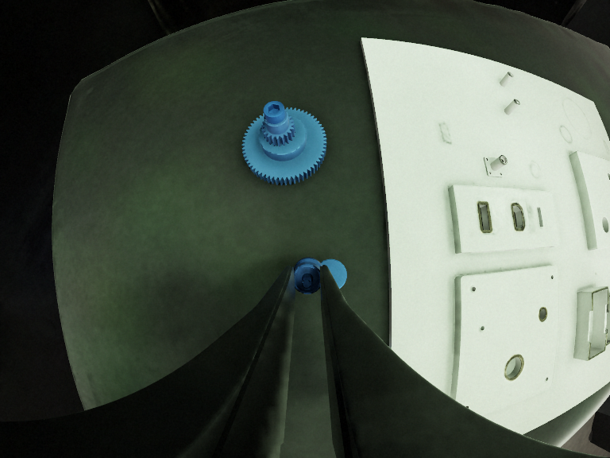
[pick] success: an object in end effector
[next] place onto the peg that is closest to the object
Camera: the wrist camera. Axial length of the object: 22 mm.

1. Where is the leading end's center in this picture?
[308, 271]
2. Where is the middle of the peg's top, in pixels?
[330, 275]
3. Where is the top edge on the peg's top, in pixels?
[330, 258]
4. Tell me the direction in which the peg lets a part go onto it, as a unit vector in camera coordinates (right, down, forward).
[0.03, 0.20, 0.98]
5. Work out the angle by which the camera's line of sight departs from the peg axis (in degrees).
4
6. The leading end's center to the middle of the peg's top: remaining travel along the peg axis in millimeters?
Hard to tell from nearly end-on: roughly 0 to 9 mm. A side view would settle it.
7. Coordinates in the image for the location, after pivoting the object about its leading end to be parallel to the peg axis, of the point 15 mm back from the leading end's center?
[307, 270]
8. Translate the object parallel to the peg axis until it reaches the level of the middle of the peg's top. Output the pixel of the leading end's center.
[308, 271]
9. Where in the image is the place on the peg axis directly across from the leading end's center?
[331, 274]
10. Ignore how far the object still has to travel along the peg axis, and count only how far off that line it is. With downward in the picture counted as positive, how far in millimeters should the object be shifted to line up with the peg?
+1.6 mm
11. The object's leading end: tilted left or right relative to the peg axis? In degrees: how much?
1 deg right
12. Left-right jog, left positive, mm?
-10.8 mm
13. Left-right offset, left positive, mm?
10.8 mm
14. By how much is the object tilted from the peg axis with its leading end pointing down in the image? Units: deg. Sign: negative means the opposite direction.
-15
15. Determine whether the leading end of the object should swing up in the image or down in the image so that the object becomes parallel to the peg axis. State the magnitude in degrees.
15 deg down
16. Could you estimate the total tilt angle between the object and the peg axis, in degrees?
15
